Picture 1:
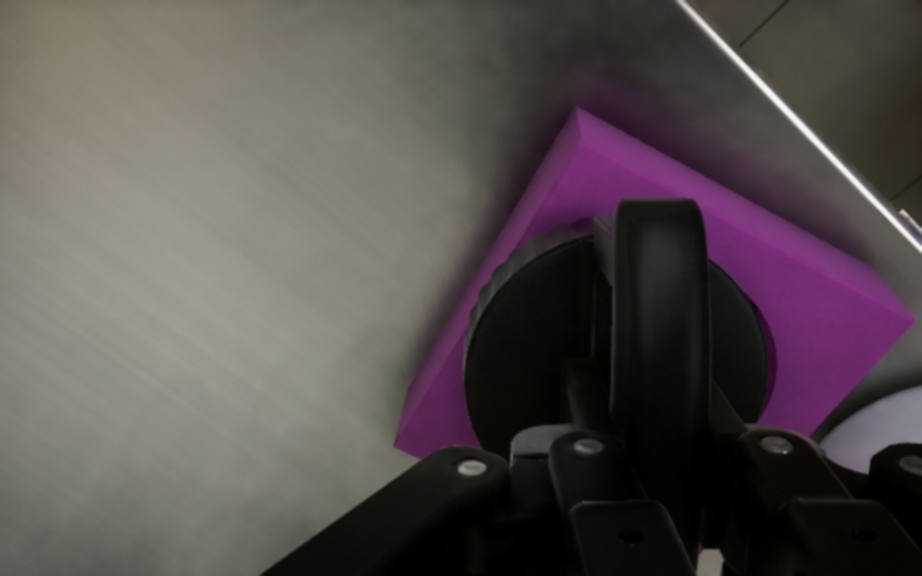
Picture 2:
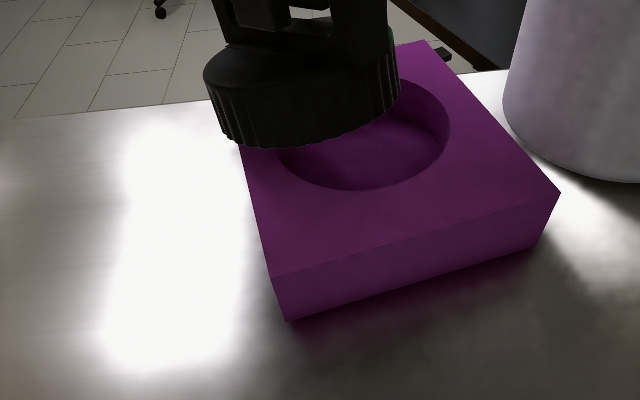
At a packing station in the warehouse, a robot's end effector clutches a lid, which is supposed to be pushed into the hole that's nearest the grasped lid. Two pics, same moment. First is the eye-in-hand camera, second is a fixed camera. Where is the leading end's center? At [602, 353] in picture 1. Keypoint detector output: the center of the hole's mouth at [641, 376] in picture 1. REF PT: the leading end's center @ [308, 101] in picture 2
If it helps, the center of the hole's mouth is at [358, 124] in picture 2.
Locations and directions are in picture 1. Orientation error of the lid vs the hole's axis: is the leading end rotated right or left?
Left
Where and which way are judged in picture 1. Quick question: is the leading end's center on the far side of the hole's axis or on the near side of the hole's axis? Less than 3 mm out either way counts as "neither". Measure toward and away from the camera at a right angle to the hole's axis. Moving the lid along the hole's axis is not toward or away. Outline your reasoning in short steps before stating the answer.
Picture 1: leading end at [602, 353], hole at [641, 376]
Picture 2: leading end at [308, 101], hole at [358, 124]
Let g be the gap along the axis, d the offset away from picture 1's camera, and s the offset to the right in picture 1
s ≈ -8.8 mm
In picture 1 it looks -7.3 mm out along the axis: 0.56 g + 0.83 d + 0.03 s = -7.3
In picture 2 it looks 9.5 mm out along the axis: 0.77 g - 0.34 d + 0.54 s = 9.5
Solving: g = 11.4 mm, d = -16.2 mm
Answer: Near side
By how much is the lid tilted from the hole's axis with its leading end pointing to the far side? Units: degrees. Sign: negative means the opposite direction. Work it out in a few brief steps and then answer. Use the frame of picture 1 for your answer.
If it were straight, the lid would be seen about 32° from end-on
It's seen about 21° from end-on
Its back end leans 32 - 21 = 11° to the near side, so its leading end points to the far side
Answer: 11
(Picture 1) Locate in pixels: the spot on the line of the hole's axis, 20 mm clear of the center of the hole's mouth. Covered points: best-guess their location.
[650, 420]
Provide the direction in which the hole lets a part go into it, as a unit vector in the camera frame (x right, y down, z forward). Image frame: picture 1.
[0.08, -0.45, 0.89]
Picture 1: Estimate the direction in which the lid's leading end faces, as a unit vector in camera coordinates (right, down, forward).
[0.01, -0.24, 0.97]
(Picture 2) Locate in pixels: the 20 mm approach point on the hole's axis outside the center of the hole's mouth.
[356, 81]
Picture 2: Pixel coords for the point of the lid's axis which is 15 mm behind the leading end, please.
[299, 63]
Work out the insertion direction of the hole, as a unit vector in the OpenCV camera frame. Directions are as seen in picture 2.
[0.10, 0.65, 0.75]
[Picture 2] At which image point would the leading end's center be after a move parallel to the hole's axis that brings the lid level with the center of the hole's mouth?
[312, 125]
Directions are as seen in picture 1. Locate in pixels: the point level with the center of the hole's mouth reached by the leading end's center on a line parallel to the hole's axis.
[599, 329]
